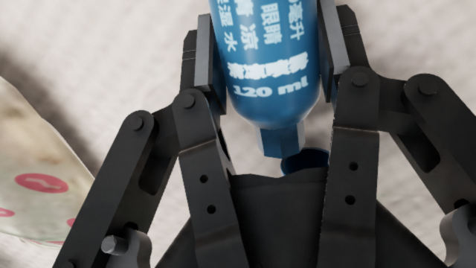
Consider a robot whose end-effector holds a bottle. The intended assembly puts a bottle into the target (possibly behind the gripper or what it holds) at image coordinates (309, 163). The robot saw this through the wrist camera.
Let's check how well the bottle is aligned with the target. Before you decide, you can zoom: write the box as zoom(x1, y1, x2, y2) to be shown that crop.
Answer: zoom(200, 0, 440, 240)
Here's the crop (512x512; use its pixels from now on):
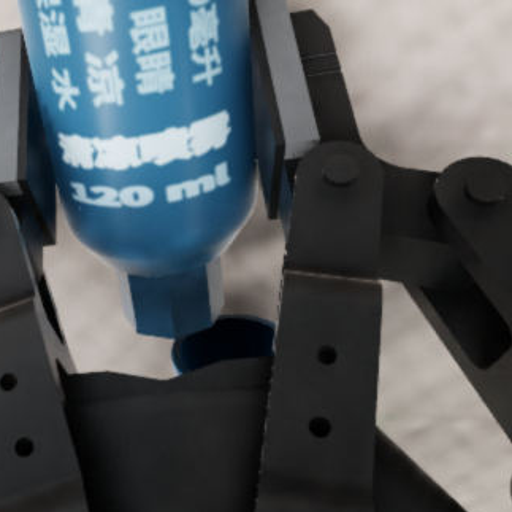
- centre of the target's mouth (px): [232, 348]
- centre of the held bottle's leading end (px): [173, 309]
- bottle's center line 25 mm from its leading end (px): [159, 209]
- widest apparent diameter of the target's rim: 106 px
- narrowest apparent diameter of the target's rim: 65 px
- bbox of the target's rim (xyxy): [180, 318, 286, 383]
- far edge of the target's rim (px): [228, 318]
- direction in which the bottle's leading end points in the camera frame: [0.18, 0.83, 0.52]
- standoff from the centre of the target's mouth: 11.0 mm
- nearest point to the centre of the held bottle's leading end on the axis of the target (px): [230, 308]
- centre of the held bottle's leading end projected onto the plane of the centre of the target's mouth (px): [177, 348]
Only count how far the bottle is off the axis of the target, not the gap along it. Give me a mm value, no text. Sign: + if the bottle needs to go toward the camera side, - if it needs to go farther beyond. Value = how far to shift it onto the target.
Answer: 1.3
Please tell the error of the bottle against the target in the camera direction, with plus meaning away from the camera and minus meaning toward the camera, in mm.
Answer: +1.3 mm
